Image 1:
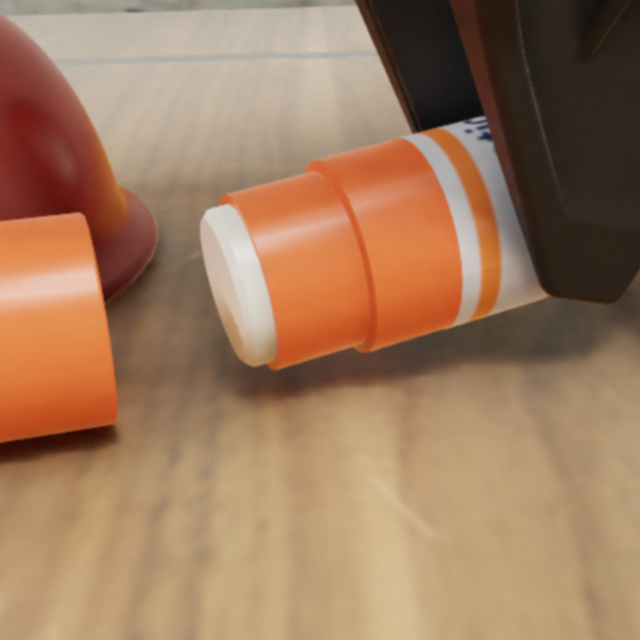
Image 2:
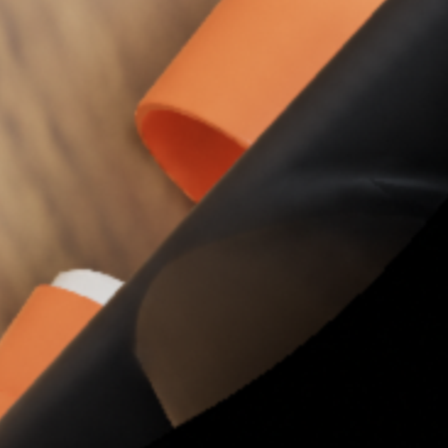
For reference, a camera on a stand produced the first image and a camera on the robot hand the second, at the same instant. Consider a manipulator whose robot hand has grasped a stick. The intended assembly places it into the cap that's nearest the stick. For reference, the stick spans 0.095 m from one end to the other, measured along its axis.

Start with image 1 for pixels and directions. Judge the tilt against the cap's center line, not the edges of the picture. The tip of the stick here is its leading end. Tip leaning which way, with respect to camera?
Away from the camera.
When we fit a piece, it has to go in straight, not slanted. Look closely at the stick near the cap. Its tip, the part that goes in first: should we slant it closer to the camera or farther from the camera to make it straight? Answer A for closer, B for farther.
A
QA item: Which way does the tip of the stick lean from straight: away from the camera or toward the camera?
The tip leans 2° away from the camera.
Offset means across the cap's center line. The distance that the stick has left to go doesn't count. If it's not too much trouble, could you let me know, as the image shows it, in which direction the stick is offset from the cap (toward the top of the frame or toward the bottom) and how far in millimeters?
Toward the top of the frame, 1.4 mm
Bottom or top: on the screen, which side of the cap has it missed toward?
top
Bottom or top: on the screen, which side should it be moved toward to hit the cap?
bottom
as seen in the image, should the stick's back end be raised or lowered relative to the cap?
it should be lowered.
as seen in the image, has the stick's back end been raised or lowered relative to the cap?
it's been raised.
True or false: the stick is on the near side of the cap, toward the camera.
False
